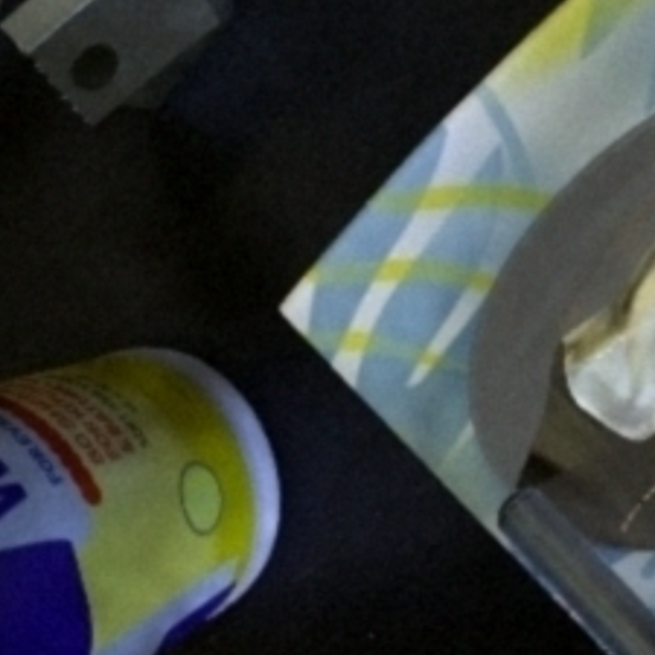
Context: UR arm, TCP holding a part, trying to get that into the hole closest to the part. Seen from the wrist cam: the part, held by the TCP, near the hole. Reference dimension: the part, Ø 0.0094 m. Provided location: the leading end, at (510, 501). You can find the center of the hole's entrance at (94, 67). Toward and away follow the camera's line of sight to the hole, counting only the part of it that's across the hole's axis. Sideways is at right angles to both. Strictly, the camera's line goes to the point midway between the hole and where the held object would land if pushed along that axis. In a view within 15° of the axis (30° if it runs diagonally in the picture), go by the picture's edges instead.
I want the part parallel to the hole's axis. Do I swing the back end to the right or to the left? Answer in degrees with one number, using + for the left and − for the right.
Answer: 0
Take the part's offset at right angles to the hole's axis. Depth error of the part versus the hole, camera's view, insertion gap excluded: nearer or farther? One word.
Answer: nearer
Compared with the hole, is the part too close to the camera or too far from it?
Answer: Too close
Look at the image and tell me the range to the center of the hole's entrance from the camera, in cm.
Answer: 27.5 cm
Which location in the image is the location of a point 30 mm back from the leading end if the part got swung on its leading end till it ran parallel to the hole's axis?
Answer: (634, 632)
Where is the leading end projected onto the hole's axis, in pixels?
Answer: (526, 496)
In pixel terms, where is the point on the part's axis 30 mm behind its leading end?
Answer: (632, 633)
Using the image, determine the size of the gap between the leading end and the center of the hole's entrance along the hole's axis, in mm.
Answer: 185 mm
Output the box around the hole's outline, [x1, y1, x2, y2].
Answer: [70, 44, 118, 91]
